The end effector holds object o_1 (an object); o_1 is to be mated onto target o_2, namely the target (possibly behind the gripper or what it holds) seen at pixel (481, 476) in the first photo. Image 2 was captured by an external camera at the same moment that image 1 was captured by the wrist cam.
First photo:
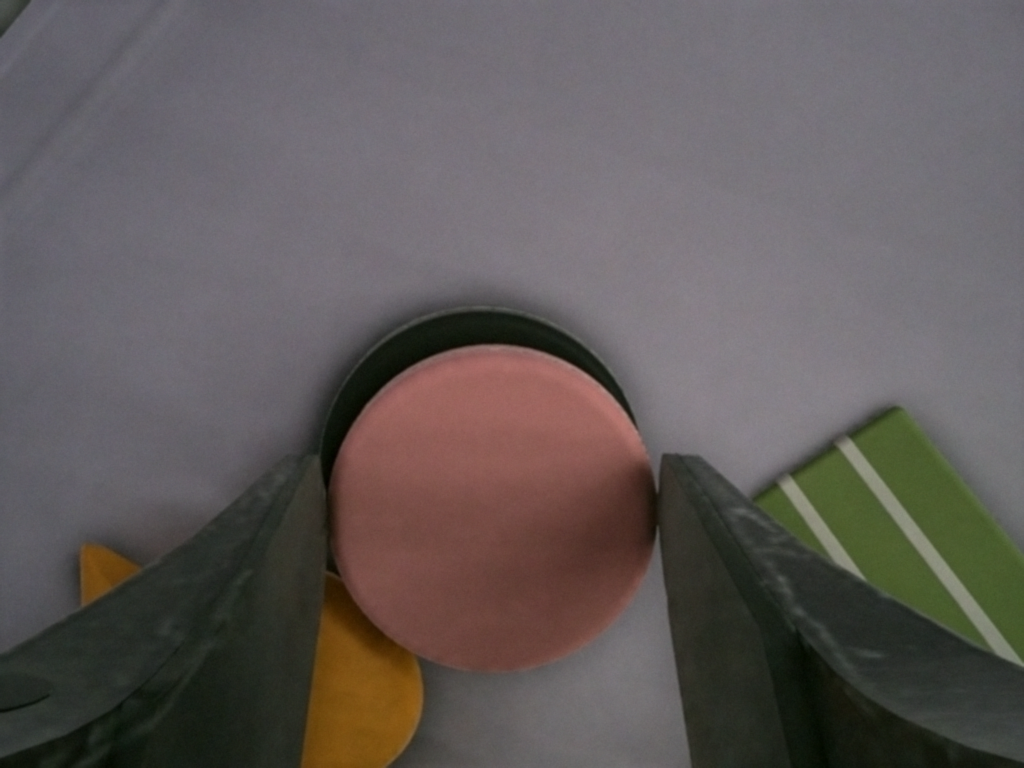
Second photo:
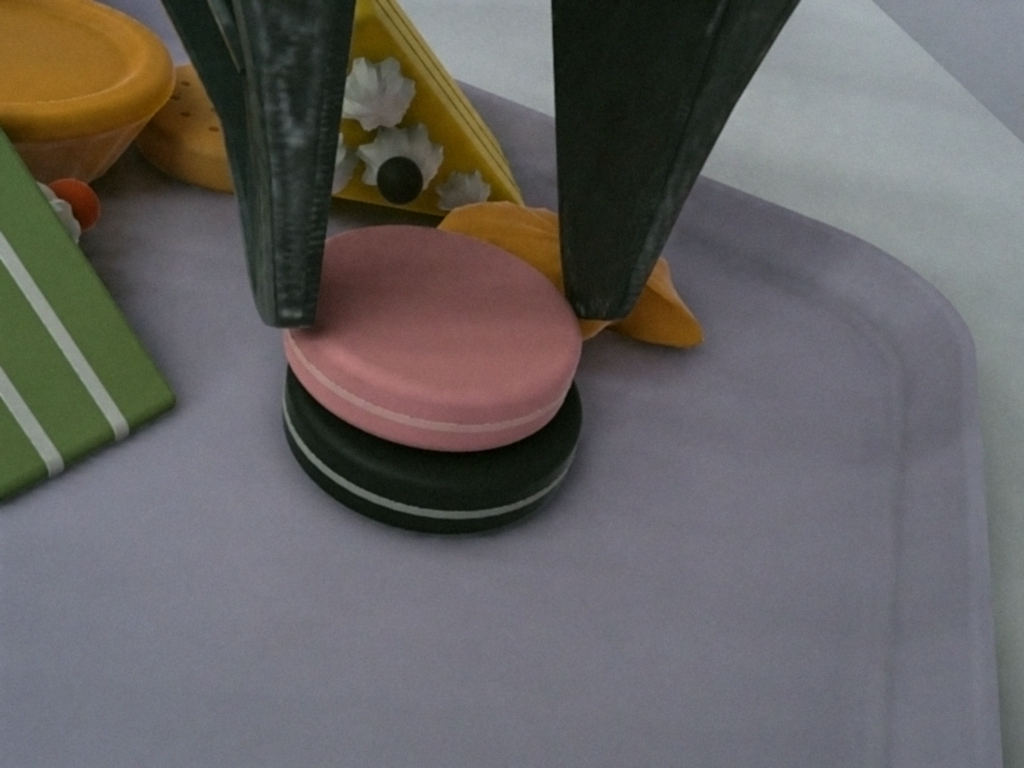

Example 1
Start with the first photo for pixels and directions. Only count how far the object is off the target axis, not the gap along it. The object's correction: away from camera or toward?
Toward the camera.
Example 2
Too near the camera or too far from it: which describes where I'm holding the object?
Too far from it.
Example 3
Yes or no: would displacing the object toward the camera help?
Yes
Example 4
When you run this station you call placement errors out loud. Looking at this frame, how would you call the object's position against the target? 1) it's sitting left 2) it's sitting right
2
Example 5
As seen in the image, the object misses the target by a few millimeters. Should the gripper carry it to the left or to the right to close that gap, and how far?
To the left, 2 mm
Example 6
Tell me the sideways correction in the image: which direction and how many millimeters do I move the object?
Left, 2 mm
